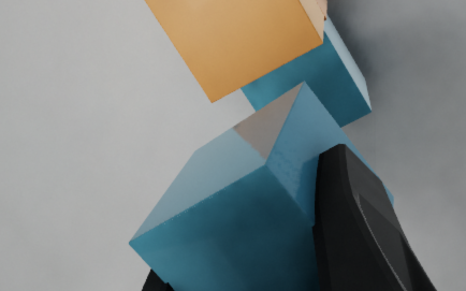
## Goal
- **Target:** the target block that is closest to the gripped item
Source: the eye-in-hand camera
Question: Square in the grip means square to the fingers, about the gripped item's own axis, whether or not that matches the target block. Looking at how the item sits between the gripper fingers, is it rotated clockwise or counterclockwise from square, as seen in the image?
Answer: Counterclockwise
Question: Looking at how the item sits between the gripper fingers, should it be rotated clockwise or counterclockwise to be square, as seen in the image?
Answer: Clockwise
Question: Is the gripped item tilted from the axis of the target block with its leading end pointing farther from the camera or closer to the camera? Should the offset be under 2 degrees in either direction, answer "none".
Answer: closer
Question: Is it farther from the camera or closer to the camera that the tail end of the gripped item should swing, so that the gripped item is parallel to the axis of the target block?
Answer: closer
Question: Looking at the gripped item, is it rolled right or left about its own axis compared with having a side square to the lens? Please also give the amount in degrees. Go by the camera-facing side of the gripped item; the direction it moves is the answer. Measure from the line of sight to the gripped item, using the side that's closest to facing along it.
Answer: right, 35 degrees
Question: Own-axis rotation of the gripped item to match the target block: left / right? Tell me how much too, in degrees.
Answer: right, 6 degrees
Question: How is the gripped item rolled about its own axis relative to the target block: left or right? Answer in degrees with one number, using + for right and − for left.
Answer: -6
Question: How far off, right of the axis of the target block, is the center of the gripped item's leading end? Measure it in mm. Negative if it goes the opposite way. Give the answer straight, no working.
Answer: 0.1
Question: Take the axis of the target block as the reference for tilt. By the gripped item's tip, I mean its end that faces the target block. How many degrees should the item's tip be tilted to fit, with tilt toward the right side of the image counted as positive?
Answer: -7°
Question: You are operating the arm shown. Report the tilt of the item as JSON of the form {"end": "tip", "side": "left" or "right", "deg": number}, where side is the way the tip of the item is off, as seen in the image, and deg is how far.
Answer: {"end": "tip", "side": "right", "deg": 7}
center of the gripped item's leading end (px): [290, 173]
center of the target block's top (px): [301, 94]
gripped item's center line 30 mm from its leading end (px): [263, 246]
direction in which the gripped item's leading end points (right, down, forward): [0.25, -0.42, 0.87]
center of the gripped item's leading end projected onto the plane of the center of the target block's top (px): [301, 95]
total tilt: 9 degrees
